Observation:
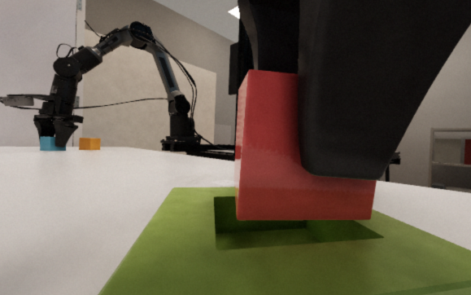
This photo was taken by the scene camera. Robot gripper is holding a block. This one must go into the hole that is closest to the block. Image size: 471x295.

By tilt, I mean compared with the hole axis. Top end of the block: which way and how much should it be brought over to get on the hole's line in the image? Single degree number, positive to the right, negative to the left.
-3°
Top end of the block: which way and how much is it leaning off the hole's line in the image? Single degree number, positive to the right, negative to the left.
3°
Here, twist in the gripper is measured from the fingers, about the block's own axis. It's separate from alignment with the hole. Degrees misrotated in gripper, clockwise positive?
+3°
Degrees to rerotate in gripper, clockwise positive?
-3°
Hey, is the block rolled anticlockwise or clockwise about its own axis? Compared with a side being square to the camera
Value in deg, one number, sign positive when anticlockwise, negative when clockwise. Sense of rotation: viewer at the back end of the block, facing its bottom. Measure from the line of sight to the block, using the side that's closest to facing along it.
19
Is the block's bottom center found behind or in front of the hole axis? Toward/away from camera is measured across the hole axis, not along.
Behind
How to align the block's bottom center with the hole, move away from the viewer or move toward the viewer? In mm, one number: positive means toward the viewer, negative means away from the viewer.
6.2
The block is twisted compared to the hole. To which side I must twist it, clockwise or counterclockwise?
Counterclockwise
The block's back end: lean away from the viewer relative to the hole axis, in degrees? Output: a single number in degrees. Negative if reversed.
-7
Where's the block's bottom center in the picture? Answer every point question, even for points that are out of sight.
(287, 194)
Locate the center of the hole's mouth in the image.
(278, 212)
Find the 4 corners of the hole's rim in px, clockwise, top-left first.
(211, 196), (307, 194), (385, 237), (216, 251)
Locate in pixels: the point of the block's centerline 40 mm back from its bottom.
(297, 86)
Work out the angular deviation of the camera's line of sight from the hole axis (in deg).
71°
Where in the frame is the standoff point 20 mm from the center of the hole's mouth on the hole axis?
(280, 155)
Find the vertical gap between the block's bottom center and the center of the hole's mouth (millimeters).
5.1 mm
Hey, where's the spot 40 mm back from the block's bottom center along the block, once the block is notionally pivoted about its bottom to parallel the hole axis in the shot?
(291, 89)
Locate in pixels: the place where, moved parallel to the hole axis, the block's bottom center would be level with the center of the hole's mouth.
(286, 207)
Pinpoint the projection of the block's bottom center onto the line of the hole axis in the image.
(279, 198)
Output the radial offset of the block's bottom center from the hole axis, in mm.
6.9 mm
